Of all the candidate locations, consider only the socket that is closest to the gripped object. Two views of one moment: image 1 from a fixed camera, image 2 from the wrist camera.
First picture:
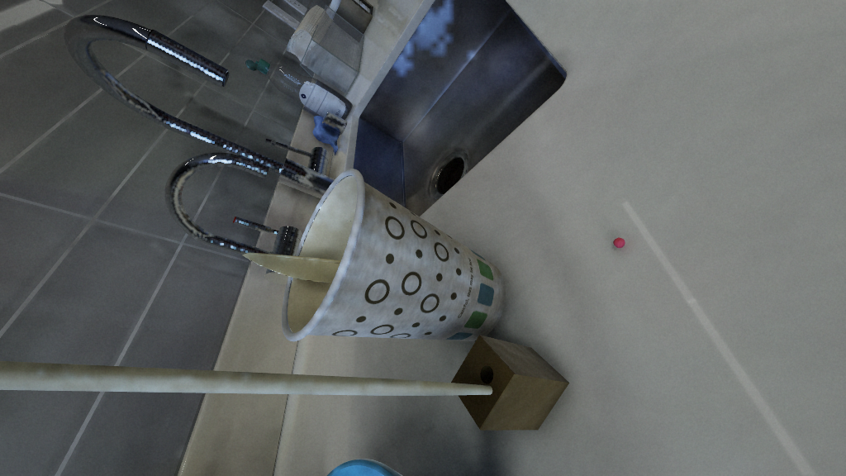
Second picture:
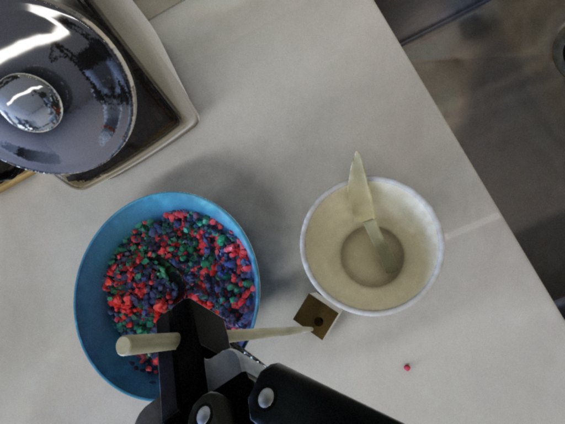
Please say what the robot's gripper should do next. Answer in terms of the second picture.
Tilt the gripped object's tail end 3.4° right and 5.1° down in the image, pivoting on its leading end. Move the gripped object 5.3 mm right and 5.4 mm up in the image. Then slide it straight in.
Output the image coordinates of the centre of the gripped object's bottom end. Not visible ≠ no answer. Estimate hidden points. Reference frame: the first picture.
(490, 390)
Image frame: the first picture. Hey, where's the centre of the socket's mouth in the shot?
(486, 374)
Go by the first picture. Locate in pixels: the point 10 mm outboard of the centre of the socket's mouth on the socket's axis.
(470, 372)
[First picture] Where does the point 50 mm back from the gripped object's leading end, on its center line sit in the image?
(379, 386)
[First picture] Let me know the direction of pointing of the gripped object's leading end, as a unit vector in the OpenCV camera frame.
[0.84, 0.27, 0.47]
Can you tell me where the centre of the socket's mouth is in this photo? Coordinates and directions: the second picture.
(318, 321)
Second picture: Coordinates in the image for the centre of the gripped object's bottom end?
(311, 328)
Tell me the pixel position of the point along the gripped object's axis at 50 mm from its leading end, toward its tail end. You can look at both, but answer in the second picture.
(295, 330)
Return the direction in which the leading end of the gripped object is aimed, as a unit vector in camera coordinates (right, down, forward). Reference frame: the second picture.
[0.30, 0.27, 0.92]
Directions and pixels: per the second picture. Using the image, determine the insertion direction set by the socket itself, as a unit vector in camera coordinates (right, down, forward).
[0.24, 0.19, 0.95]
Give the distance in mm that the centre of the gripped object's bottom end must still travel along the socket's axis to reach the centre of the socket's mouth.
3.3 mm
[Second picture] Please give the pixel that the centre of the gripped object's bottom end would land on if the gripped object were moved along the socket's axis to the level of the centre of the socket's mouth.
(312, 328)
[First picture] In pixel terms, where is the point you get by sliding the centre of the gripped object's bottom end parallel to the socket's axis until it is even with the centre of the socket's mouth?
(495, 390)
